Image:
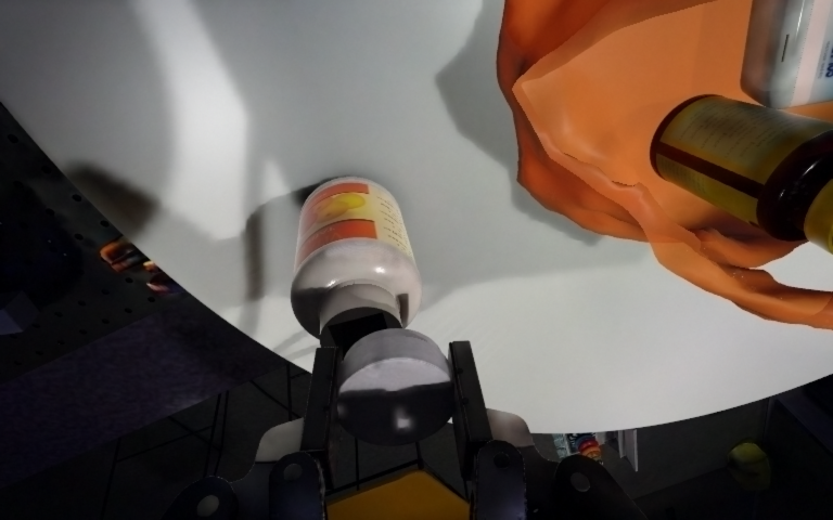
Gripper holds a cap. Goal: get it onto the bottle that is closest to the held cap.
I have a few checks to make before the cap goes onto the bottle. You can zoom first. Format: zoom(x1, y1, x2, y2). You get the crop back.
zoom(290, 230, 520, 460)
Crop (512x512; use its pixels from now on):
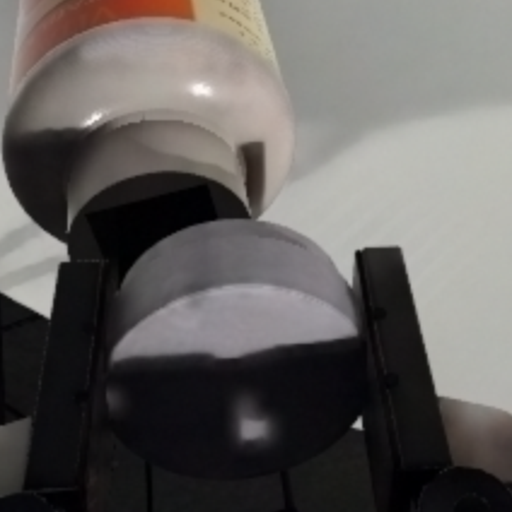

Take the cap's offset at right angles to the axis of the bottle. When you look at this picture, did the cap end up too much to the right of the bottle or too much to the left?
right

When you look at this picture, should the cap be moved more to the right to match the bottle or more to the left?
left

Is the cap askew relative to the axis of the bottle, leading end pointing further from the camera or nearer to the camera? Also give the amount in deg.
6.5° further
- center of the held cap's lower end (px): [232, 309]
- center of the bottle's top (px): [161, 241]
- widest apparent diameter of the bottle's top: 187 px
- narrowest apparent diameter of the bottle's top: 130 px
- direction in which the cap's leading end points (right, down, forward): [-0.10, -0.48, 0.87]
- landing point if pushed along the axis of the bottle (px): [219, 232]
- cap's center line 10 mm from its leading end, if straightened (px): [240, 361]
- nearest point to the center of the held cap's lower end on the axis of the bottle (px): [168, 319]
